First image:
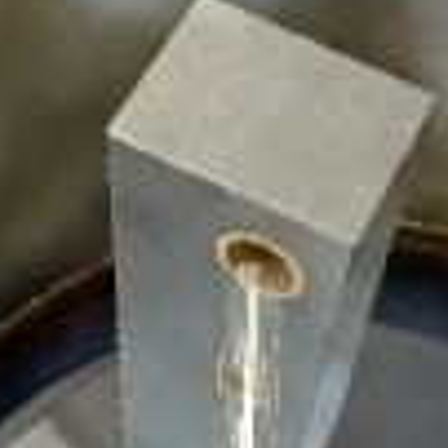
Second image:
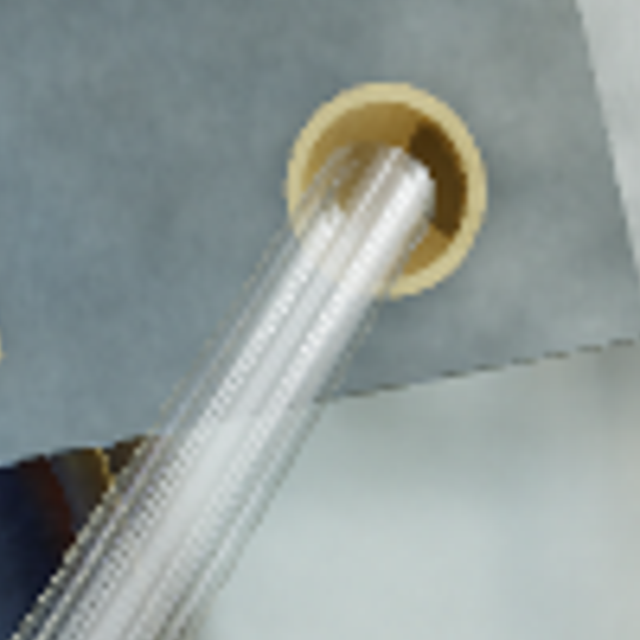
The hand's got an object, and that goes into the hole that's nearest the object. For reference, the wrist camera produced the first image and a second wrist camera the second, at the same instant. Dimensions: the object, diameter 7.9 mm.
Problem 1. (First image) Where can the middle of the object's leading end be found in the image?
(254, 275)
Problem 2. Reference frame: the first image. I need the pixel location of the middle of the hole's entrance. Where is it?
(259, 266)
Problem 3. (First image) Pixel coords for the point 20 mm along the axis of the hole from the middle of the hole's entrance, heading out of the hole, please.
(198, 373)
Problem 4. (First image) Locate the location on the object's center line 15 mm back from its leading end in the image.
(250, 364)
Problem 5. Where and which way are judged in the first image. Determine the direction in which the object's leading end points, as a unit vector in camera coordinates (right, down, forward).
[0.02, -0.90, 0.44]
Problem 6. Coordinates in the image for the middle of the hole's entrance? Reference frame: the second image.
(382, 191)
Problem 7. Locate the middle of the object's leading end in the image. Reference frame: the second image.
(375, 194)
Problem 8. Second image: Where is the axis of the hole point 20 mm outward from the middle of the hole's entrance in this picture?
(234, 230)
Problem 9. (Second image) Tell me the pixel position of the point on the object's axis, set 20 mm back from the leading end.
(275, 359)
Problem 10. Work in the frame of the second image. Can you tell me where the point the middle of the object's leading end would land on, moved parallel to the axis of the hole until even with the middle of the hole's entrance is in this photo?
(388, 190)
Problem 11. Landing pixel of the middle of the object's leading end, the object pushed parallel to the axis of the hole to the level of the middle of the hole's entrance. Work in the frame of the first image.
(260, 265)
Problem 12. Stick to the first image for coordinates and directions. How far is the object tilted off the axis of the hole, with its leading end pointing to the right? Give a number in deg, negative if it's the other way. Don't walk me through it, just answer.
-23
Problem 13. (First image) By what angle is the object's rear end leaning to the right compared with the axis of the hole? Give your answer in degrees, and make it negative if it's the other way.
+23
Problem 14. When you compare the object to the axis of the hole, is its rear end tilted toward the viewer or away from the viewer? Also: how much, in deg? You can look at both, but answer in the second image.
1° toward
